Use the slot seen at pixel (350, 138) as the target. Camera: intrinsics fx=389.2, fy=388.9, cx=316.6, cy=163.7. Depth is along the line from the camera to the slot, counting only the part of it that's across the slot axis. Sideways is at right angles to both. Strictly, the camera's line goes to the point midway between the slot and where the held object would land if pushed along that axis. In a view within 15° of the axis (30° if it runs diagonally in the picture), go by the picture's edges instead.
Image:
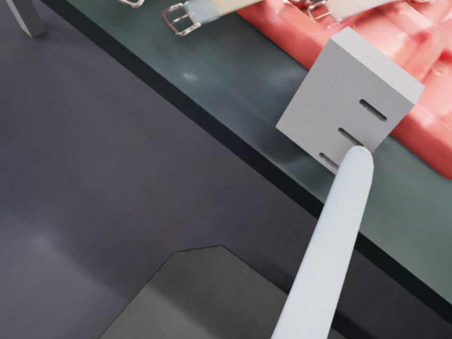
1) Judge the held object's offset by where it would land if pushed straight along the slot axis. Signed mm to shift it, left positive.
10.2 mm
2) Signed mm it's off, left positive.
-10.2 mm
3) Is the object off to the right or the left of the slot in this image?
The right
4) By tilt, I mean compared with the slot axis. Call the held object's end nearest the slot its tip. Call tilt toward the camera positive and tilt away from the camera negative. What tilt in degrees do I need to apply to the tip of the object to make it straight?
-5°
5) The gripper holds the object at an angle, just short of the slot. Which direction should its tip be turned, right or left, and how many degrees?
Right, 10 degrees
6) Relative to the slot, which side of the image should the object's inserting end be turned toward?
Right
